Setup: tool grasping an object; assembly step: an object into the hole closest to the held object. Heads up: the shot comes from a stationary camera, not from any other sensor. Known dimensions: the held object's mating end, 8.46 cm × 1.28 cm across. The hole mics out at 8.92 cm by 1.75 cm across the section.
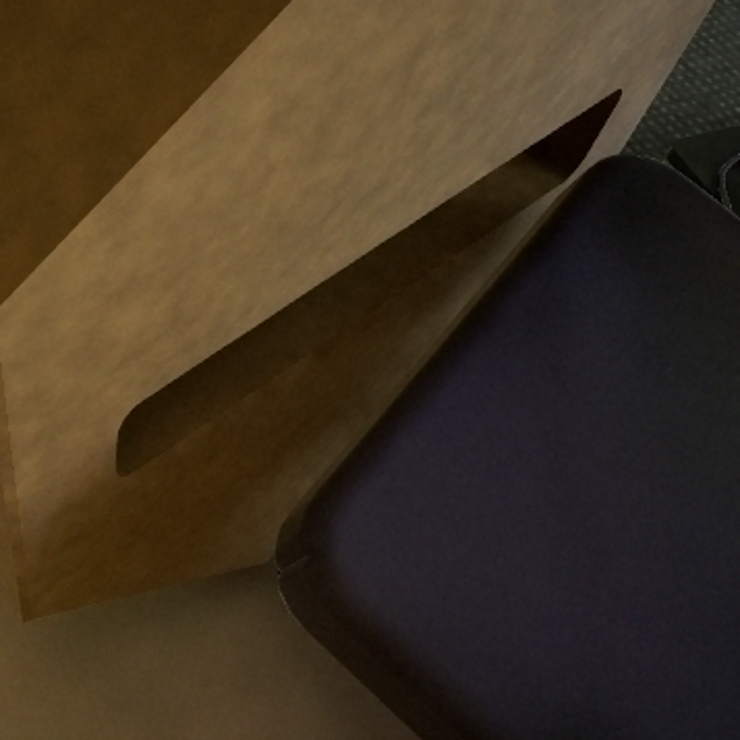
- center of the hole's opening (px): (388,270)
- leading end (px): (453,322)
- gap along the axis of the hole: 11.3 mm
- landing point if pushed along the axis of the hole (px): (384,265)
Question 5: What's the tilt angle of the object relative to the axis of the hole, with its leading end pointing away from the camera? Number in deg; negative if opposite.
-19
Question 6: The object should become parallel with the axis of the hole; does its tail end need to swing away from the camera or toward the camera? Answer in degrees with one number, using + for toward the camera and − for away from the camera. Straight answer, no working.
19
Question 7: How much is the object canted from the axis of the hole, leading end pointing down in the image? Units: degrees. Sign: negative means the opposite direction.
-1
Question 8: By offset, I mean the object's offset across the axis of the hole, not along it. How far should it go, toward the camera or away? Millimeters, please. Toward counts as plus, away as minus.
-2.6 mm
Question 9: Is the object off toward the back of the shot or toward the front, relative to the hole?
Toward the front
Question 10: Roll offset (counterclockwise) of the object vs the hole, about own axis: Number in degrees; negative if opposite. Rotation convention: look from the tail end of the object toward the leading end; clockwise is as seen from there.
-4
